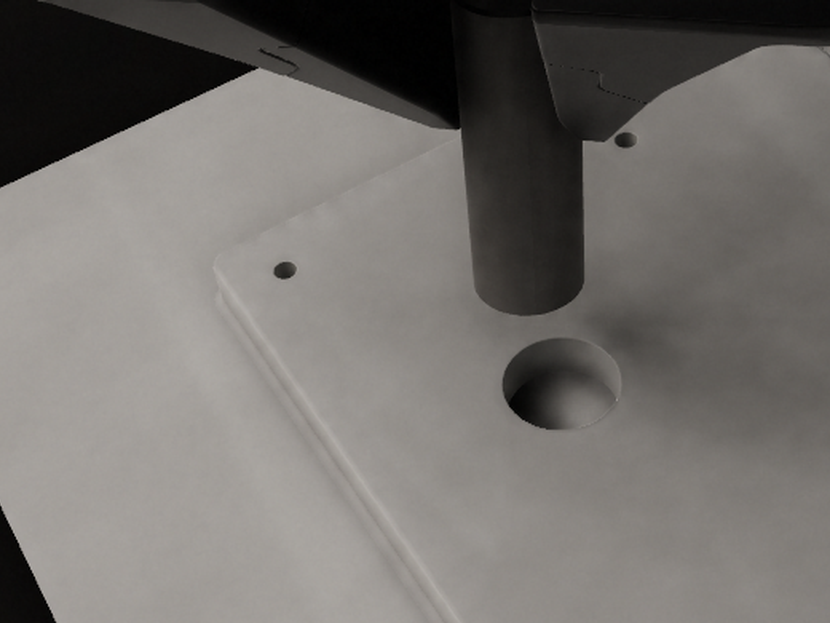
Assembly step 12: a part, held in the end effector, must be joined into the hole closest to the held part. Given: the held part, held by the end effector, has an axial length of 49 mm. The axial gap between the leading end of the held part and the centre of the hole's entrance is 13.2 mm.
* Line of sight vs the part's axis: 49°
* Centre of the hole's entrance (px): x=561, y=382

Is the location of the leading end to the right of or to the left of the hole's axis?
Left

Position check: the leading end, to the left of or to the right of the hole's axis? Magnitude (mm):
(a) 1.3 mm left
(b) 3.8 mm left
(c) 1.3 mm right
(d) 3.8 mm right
b
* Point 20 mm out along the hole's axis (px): x=556, y=293
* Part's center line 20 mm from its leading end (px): x=523, y=170
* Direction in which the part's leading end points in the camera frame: [0.12, 0.70, 0.70]

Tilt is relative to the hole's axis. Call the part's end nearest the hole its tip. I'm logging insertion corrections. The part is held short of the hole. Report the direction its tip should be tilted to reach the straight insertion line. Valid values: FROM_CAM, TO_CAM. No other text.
FROM_CAM

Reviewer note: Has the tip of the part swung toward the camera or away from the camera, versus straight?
The tip has swung 7° toward the camera.
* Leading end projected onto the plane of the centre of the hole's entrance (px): x=533, y=338
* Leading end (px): x=528, y=280

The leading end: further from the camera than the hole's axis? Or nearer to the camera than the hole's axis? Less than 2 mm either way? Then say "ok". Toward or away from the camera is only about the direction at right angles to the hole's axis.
Further

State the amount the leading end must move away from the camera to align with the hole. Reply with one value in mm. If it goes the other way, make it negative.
-8.7
